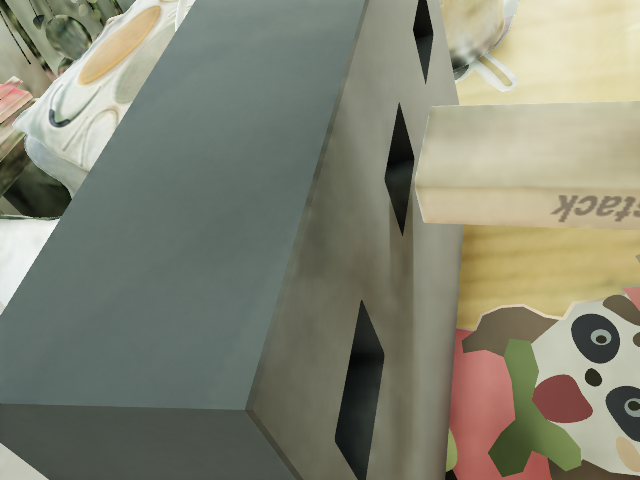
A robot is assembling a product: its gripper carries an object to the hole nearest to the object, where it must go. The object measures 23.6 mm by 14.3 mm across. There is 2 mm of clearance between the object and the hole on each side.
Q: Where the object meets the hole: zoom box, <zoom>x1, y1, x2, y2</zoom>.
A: <zoom>290, 10, 640, 360</zoom>
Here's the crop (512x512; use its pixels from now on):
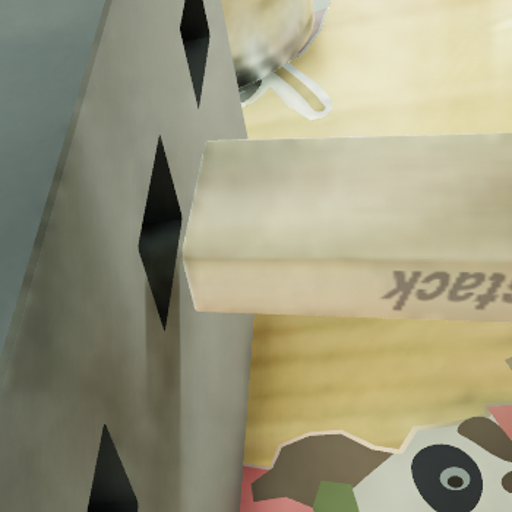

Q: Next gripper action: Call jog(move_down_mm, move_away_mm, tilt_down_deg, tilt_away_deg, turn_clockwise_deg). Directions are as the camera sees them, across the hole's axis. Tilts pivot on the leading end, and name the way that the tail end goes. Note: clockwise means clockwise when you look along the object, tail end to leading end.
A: jog(0.2, 0.1, -6, 1, 8)

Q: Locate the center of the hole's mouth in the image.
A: (162, 231)

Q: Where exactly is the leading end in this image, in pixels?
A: (199, 225)

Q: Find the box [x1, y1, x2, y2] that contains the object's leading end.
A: [179, 138, 216, 313]

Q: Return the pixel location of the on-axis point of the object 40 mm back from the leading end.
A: (477, 226)

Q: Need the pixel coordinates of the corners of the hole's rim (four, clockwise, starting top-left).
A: (159, 132), (182, 217), (164, 333), (137, 247)

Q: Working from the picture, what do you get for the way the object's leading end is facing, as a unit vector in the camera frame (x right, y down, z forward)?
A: [-0.93, -0.05, 0.36]

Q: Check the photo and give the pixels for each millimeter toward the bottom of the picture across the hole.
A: 6.3

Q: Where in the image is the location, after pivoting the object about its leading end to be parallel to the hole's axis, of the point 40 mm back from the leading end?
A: (476, 196)

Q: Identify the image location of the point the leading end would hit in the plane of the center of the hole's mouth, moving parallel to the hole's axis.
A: (161, 229)
